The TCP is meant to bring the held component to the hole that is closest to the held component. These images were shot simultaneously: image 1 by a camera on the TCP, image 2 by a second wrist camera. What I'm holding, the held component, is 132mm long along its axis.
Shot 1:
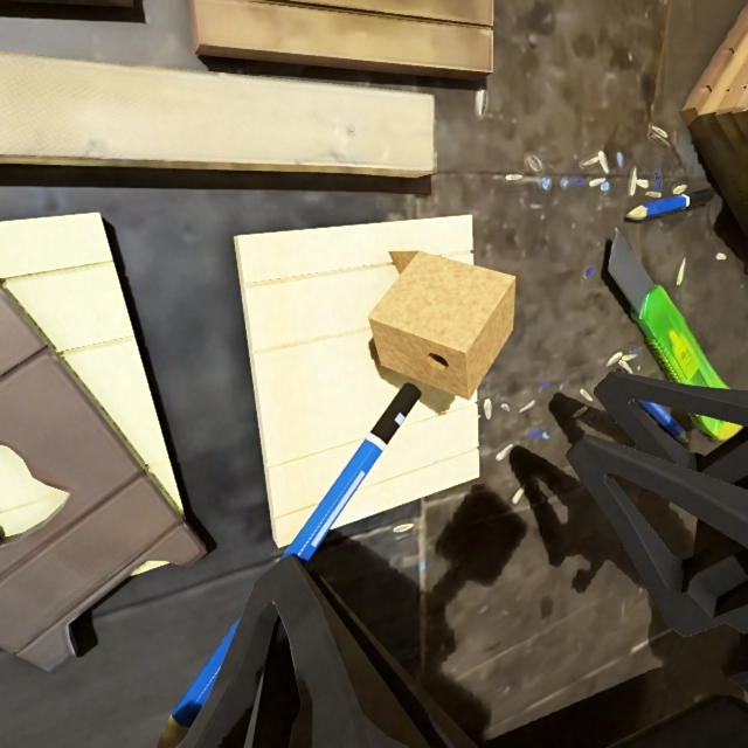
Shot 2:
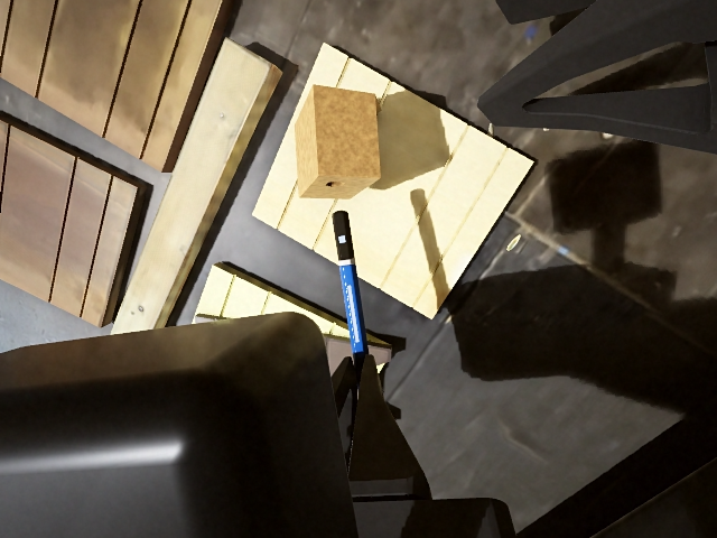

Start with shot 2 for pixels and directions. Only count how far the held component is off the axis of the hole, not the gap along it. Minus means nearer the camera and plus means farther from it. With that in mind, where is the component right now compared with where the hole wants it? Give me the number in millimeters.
+3.6 mm
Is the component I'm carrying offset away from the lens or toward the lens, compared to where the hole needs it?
It's offset away from the lens.
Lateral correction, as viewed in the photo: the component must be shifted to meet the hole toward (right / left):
Left
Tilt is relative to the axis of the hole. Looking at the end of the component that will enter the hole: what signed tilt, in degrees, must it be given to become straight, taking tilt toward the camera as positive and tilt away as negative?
-5°
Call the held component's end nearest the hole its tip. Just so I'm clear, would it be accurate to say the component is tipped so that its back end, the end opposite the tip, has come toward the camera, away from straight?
No
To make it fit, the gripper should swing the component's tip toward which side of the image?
Right
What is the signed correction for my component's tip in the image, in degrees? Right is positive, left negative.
5°
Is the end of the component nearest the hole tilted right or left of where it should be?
left
